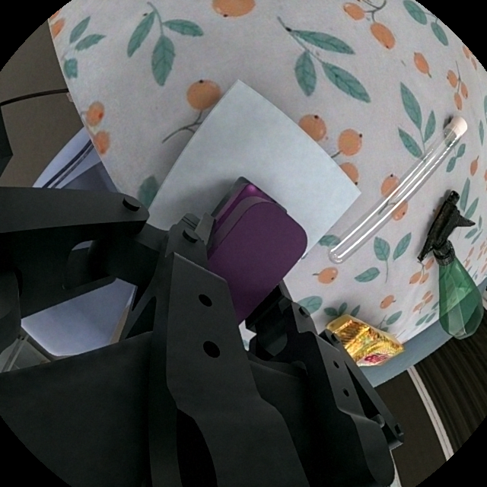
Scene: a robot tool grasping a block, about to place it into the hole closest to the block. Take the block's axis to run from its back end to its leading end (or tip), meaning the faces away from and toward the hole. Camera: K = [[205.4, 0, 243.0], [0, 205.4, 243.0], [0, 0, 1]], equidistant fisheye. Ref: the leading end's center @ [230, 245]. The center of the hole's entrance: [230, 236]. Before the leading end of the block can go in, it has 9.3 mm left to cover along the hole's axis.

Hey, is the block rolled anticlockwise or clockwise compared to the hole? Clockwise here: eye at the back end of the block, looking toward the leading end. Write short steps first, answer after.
Across its leading end, its midline runs from [198, 286] to [266, 200]
Matched to the hole, that would run from [200, 287] to [264, 198]
So it's rolled about 2° clockwise
Final answer: Clockwise
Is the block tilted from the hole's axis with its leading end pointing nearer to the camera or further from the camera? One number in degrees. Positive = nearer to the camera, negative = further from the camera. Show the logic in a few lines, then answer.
If it were straight, the block would be seen about 30° from end-on
It's seen about 19° from end-on
Its back end leans 30 - 19 = 11° nearer to the camera, so its leading end points further from the camera
Final answer: -11
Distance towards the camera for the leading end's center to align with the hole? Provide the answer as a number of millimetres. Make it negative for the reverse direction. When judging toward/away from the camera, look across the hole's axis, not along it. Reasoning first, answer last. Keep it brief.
Leading end at [230, 245], hole at [230, 236]
Gap along the axis ≈ 9.3 mm
Pushed straight in, it lands at [230, 237]
Its miss has a component of 0.8 px further from the camera
Scale that way ≈ 1.49 px/mm
Offset = 0.8 / 1.49 = 0.5 mm
Final answer: +0.5
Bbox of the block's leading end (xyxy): [175, 181, 288, 299]
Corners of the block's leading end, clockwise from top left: [243, 181], [288, 218], [220, 299], [175, 271]
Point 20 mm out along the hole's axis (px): [231, 255]
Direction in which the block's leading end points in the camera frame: [-0.13, -0.31, 0.94]
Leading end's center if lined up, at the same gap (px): [230, 244]
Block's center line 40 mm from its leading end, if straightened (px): [232, 296]
